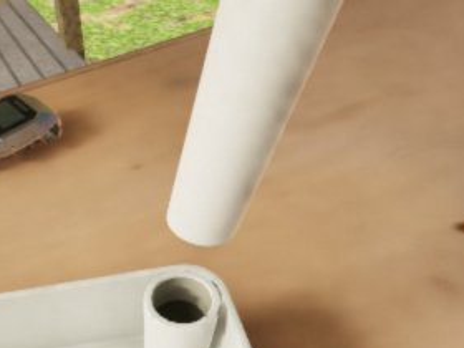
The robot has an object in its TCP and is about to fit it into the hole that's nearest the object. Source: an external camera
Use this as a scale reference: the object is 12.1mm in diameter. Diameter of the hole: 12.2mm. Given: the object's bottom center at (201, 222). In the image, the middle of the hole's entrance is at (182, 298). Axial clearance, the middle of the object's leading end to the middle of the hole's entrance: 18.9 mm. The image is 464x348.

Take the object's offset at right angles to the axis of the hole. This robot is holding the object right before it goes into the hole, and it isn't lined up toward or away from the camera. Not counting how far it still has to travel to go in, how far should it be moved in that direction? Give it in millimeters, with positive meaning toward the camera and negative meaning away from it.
+3 mm
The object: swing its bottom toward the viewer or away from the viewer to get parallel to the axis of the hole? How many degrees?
away, 2°
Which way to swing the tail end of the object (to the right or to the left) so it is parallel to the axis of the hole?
left
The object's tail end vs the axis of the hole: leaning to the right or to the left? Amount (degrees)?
right, 8°
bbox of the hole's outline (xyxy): [152, 275, 212, 322]
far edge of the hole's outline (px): (185, 276)
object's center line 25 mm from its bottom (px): (257, 61)
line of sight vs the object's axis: 51°
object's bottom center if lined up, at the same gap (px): (191, 232)
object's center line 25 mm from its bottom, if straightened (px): (226, 63)
